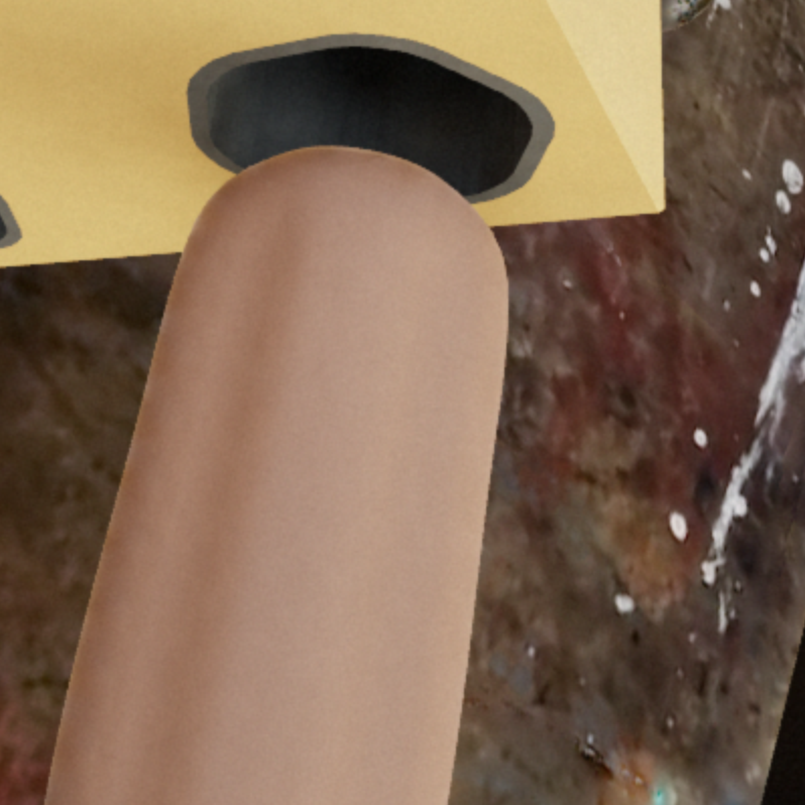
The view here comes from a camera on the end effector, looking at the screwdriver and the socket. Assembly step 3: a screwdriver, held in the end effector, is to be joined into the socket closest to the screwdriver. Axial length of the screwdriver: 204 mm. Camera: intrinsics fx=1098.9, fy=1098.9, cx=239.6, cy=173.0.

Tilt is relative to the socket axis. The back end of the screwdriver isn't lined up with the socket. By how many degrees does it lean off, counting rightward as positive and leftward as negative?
-4°
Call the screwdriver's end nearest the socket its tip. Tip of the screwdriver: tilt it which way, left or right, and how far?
4° to the left
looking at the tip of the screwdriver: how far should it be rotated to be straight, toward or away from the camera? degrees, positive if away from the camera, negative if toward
+2°
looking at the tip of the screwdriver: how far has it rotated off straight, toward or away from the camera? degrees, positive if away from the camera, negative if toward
-2°
